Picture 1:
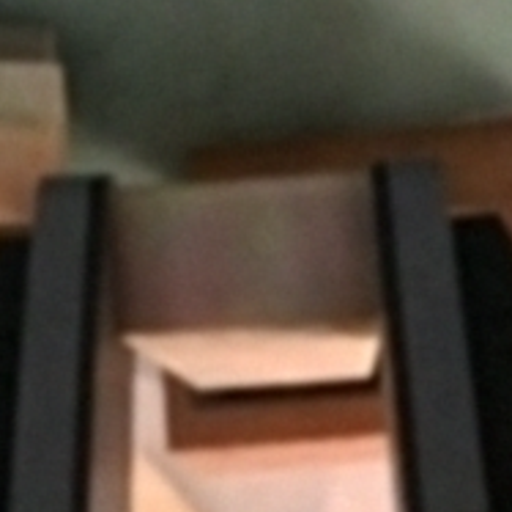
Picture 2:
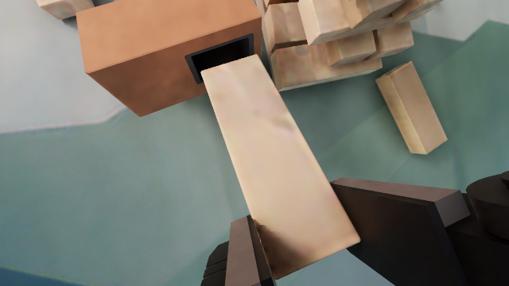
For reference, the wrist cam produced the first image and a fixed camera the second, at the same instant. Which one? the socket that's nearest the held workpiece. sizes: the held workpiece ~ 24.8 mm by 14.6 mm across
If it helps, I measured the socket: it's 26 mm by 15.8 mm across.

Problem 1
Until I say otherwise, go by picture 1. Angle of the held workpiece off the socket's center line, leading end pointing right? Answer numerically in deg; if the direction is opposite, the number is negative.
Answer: -2.7
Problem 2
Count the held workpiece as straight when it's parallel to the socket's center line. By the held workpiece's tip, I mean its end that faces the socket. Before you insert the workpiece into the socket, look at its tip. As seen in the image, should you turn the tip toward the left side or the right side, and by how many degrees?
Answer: The right side, 2.7 degrees
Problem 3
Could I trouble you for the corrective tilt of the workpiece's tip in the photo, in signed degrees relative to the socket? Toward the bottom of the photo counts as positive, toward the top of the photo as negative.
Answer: +5.5°
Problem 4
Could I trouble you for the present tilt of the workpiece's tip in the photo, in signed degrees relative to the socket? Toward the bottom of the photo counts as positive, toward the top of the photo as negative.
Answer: -5.5°
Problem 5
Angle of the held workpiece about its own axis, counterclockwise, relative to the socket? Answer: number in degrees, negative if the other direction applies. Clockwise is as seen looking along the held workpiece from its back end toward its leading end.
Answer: -0.7
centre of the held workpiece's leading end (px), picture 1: (278, 332)
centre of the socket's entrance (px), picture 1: (289, 342)
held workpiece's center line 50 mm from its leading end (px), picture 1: (259, 288)
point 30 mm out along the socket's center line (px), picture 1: (269, 299)
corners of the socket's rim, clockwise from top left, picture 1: (199, 298), (371, 283), (381, 385), (205, 401)
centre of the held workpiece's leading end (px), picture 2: (231, 74)
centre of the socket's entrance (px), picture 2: (223, 60)
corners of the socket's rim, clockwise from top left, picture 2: (190, 56), (248, 37), (250, 63), (200, 81)
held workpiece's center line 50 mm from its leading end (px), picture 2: (277, 177)
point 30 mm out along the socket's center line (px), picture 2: (248, 113)
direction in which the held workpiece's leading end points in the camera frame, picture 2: [-0.36, -0.84, 0.42]
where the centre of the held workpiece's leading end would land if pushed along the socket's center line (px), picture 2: (224, 59)
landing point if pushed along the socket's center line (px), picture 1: (284, 344)
